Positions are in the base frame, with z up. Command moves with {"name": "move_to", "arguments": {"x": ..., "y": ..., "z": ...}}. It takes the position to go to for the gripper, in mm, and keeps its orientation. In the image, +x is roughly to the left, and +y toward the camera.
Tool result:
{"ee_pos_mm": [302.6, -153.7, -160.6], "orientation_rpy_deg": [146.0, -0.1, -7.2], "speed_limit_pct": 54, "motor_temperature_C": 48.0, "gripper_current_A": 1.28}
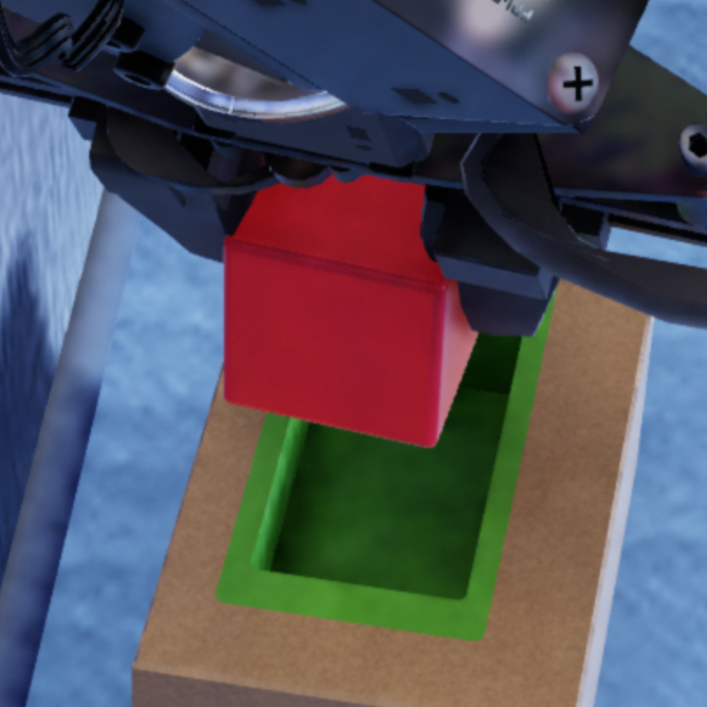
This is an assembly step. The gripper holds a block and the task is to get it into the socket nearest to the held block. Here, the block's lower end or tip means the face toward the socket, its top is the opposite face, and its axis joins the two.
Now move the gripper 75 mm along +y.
{"name": "move_to", "arguments": {"x": 302.6, "y": -78.7, "z": -160.6}}
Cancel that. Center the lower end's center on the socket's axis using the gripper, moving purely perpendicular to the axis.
{"name": "move_to", "arguments": {"x": 300.6, "y": -154.1, "z": -160.6}}
